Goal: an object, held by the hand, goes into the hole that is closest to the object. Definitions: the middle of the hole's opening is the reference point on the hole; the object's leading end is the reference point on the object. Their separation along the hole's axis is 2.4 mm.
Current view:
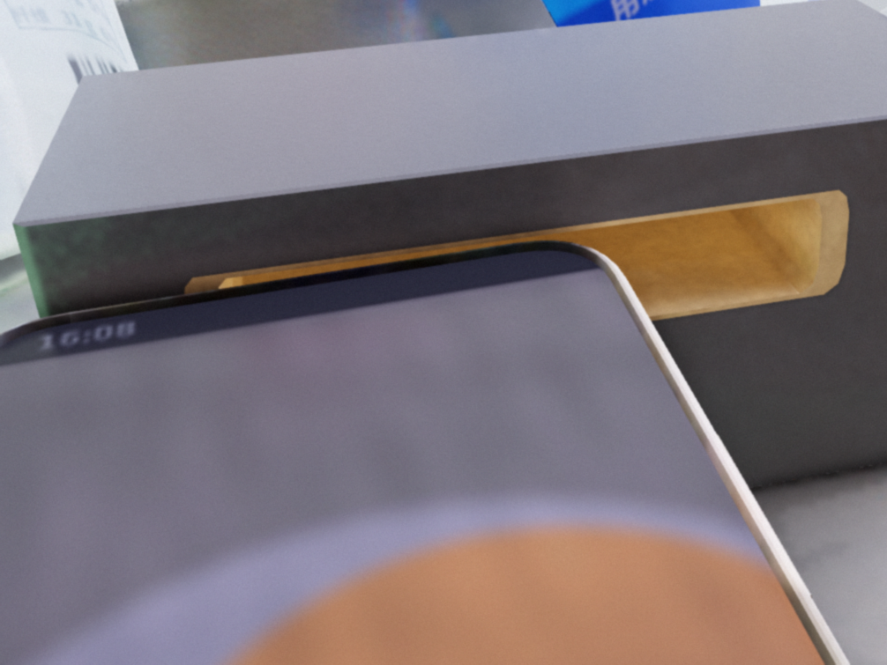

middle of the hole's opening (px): [536, 286]
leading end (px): [306, 304]
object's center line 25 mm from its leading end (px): [324, 433]
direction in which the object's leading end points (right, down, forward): [-0.26, -0.51, 0.82]
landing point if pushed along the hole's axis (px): [306, 295]

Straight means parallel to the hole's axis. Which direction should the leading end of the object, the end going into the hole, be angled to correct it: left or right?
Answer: right

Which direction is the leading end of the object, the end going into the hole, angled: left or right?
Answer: left

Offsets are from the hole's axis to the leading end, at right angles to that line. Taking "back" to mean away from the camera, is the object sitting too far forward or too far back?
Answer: too far forward

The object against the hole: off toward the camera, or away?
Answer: toward the camera

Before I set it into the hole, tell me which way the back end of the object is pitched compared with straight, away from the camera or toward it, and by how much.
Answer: Away from the camera by 5.1°
